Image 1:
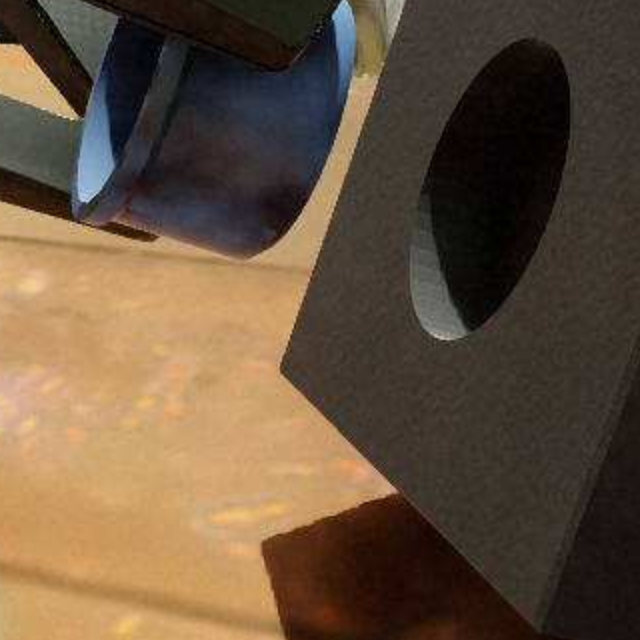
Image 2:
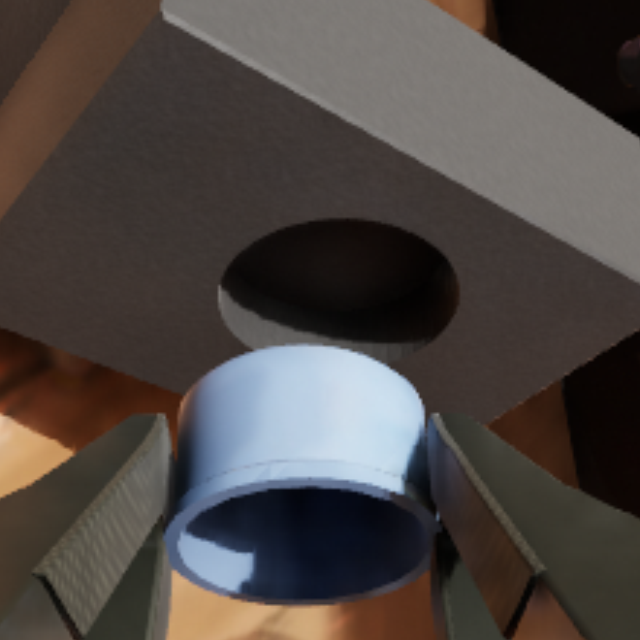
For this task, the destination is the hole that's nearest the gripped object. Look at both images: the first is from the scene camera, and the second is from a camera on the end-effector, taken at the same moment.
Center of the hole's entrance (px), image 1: (483, 187)
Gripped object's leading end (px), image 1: (298, 126)
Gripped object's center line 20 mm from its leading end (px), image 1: (126, 65)
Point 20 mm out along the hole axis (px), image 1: (323, 132)
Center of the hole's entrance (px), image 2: (338, 301)
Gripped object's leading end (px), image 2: (301, 409)
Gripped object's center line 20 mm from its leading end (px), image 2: (302, 547)
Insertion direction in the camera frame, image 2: [-0.01, -0.80, 0.61]
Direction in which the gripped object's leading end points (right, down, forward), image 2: [-0.02, -0.79, 0.61]
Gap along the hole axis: 20.9 mm
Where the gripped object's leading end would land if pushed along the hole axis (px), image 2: (301, 286)
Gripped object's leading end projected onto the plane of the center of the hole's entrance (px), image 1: (460, 183)
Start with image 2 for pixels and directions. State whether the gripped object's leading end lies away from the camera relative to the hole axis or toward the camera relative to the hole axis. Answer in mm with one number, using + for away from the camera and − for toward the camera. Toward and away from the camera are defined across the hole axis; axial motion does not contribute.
-3.6
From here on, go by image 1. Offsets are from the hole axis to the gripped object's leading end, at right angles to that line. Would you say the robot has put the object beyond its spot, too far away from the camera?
Yes
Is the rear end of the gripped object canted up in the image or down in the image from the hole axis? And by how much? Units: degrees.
Up, 1 degree
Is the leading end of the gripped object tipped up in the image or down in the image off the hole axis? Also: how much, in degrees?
Down, 1 degree
